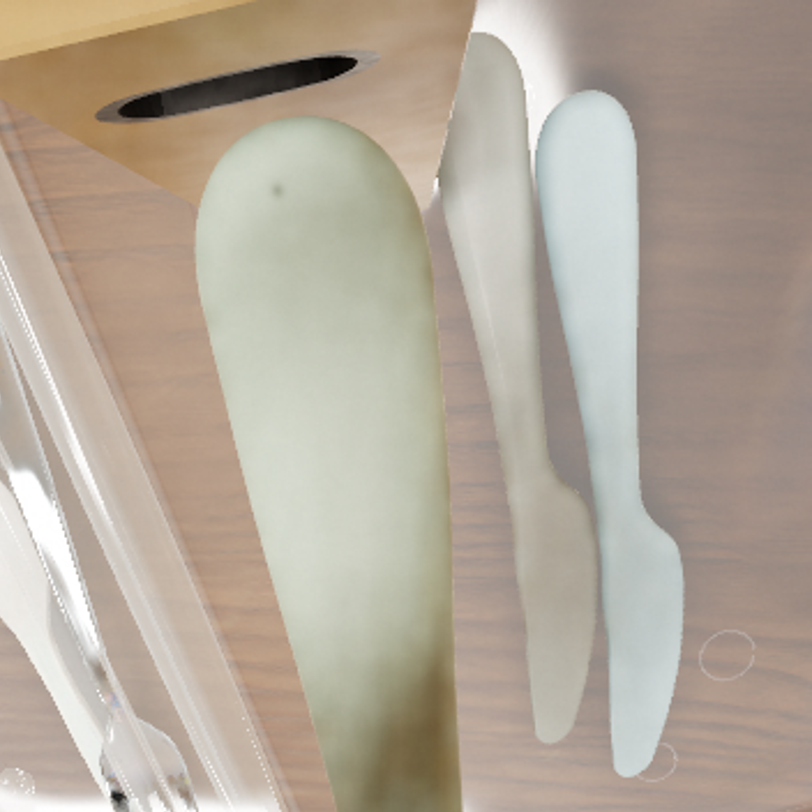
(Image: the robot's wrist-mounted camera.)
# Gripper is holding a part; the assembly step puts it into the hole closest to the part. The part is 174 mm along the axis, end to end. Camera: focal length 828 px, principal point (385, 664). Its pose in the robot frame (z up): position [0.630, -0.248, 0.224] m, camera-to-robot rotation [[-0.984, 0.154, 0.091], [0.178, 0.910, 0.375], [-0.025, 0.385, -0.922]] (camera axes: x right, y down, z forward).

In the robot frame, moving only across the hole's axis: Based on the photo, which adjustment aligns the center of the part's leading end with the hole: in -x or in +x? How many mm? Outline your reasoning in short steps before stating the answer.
Move right ≈ -4.0 mm, along [-0.99, 0.00, -0.11]
Move away from the camera ≈ 3.2 mm, along [0.11, 0.00, -0.99]
x: -4.0 × -0.99 + 3.2 × 0.11 = 4.3 mm
Final answer: 4.3 mm +x

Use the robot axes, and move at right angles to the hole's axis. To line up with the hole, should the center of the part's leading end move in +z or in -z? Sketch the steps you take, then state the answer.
Move right ≈ -4.0 mm, along [-0.99, 0.00, -0.11]
Move away from the camera ≈ 3.2 mm, along [0.11, 0.00, -0.99]
z: -4.0 × -0.11 + 3.2 × -0.99 = -2.7 mm
Final answer: -z

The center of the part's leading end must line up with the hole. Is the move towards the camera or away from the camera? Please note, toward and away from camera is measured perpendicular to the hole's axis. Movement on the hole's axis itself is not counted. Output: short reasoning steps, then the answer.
Leading end at (287, 121), hole at (236, 88)
Gap along the axis ≈ 4.1 mm
Pushed straight in, it lands at (277, 70)
Its miss has a component of 10.2 px towards the camera
Scale that way ≈ 3.19 px/mm
Offset = 10.2 / 3.19 = 3.2 mm
Final answer: Away

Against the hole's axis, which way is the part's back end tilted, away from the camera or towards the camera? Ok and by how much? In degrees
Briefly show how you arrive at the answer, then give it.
If it were straight, the part would be seen about 78° from end-on
It's seen about 67° from end-on
Its back end leans 78 - 67 = 11° towards the camera, so its leading end points away from the camera
Final answer: 11 degrees towards

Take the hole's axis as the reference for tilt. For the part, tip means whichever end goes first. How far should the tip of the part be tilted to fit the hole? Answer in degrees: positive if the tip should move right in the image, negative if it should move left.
-2°

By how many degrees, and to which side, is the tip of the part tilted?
2° to the right

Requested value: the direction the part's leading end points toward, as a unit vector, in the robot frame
[-0.01, -0.98, -0.19]

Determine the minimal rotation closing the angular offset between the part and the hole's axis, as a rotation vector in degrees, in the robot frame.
[-11, 0, 1]

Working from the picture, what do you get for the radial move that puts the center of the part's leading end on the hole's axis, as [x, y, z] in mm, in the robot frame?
[4.4, 0.0, -2.7]
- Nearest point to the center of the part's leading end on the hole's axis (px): (247, 137)
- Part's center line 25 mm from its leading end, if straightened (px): (341, 399)
